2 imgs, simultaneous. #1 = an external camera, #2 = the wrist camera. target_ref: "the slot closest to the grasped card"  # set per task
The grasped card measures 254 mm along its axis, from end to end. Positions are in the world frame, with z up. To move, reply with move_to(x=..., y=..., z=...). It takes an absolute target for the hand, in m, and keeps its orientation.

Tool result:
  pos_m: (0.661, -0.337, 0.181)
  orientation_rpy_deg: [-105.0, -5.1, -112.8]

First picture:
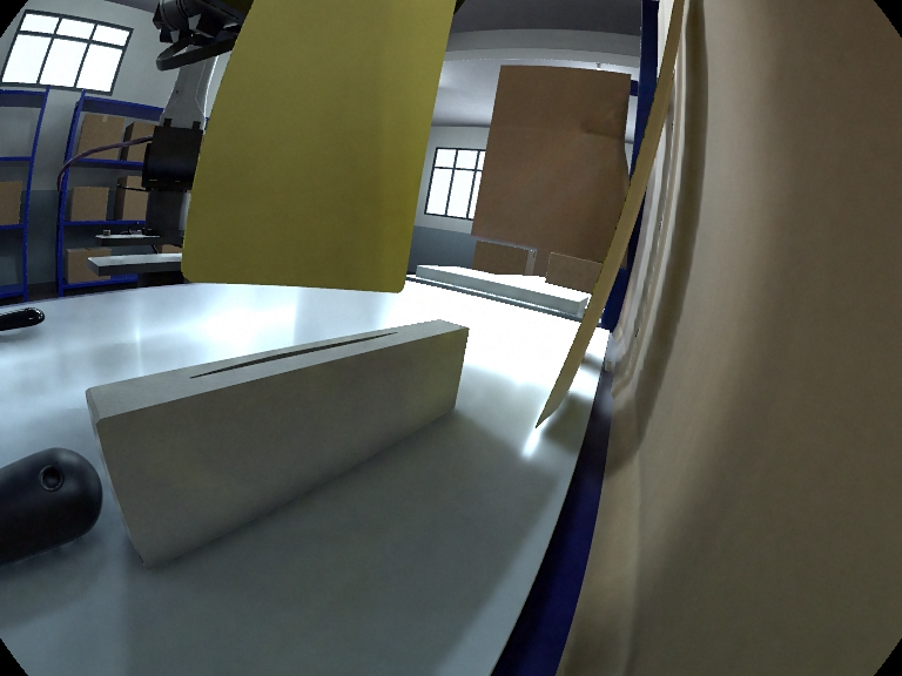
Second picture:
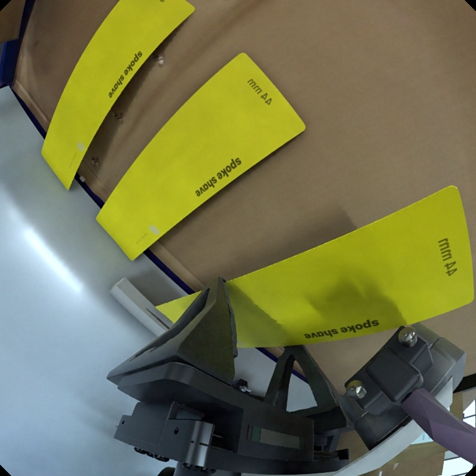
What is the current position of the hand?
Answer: (0.661, -0.337, 0.181)

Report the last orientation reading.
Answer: [-105.0, -5.1, -112.8]

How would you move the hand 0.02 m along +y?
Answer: move_to(x=0.661, y=-0.317, z=0.181)
